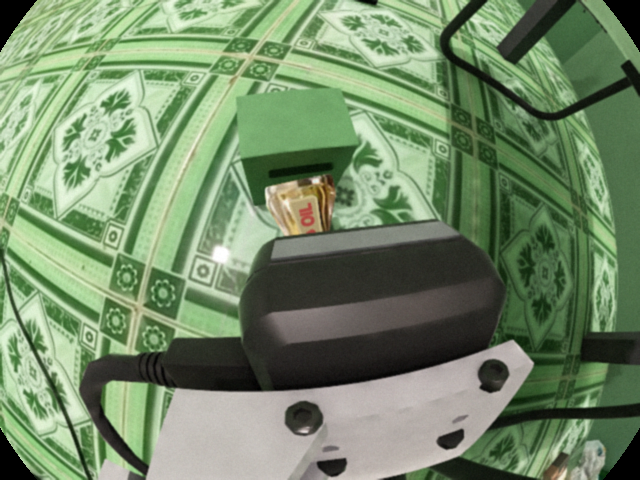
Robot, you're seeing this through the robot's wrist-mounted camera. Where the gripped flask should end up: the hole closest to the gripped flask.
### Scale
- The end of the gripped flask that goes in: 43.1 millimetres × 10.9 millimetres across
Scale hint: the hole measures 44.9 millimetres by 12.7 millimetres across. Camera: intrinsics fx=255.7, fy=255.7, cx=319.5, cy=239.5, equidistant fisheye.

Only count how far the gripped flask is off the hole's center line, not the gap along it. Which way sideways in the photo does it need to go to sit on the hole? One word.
right
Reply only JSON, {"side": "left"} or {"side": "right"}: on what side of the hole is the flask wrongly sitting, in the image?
{"side": "left"}
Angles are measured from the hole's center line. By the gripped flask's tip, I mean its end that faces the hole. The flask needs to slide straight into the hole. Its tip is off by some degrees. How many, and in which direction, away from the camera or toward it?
4 degrees, toward the camera.
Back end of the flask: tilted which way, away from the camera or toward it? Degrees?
Away from the camera, 4°
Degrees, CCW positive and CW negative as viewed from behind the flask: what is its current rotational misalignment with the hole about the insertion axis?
10°
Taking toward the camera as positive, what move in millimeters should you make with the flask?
-5.9 mm
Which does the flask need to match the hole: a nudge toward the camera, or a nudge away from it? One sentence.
It needs a nudge away from the camera.
